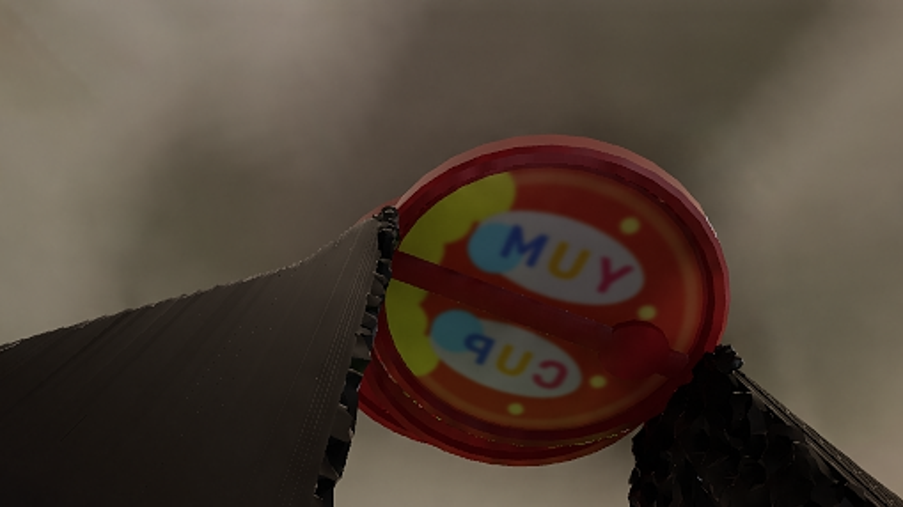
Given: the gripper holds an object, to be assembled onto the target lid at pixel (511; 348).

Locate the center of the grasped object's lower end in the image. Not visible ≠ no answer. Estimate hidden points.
[537, 302]
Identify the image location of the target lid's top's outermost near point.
[511, 198]
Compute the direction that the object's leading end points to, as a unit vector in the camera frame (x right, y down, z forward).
[0.16, -0.55, 0.82]
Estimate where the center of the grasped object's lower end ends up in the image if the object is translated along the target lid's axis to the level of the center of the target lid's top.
[537, 293]
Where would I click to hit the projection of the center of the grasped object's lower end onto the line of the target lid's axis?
[511, 357]
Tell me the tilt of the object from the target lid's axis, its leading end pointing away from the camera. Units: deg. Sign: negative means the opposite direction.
-1
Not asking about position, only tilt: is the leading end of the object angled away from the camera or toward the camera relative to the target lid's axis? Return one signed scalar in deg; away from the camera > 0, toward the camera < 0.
-1
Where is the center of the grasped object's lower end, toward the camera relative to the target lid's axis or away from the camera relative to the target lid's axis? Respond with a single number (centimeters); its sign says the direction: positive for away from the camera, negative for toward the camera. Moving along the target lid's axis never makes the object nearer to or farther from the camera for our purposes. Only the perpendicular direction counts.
-1.00
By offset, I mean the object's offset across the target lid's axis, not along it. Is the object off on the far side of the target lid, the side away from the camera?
No
